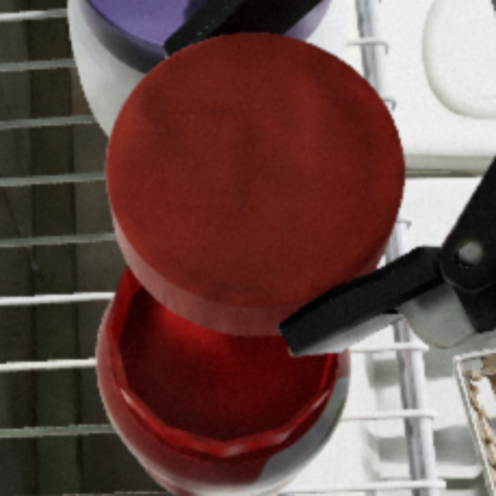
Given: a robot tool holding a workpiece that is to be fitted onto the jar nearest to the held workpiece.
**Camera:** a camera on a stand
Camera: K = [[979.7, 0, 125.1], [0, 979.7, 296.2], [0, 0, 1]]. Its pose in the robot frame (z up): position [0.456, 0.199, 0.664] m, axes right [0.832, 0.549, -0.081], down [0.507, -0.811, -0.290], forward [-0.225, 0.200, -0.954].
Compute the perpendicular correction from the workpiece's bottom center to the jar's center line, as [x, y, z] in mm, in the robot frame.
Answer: [7.8, -23.7, 0.0]
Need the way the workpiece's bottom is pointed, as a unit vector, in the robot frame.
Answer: [0.01, 0.00, -1.00]
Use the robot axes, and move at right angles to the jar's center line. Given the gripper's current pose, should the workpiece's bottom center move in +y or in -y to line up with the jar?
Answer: -y
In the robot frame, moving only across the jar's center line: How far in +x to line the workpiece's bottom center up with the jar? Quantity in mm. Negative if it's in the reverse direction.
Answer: 8
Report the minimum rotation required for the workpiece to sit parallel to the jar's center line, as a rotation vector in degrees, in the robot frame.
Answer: [0, 0, 0]
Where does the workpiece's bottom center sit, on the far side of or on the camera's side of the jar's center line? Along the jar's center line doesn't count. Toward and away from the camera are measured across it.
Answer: Far side
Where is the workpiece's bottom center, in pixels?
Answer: (250, 203)
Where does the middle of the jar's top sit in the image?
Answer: (223, 327)
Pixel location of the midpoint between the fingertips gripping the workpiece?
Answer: (221, 213)
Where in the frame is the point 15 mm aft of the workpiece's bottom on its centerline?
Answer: (252, 176)
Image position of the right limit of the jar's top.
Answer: (343, 338)
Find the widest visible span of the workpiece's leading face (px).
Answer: 279
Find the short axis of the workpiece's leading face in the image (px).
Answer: 256
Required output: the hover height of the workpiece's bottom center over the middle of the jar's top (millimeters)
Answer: 20
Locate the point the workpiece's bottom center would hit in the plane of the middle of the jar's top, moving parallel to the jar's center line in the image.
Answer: (246, 234)
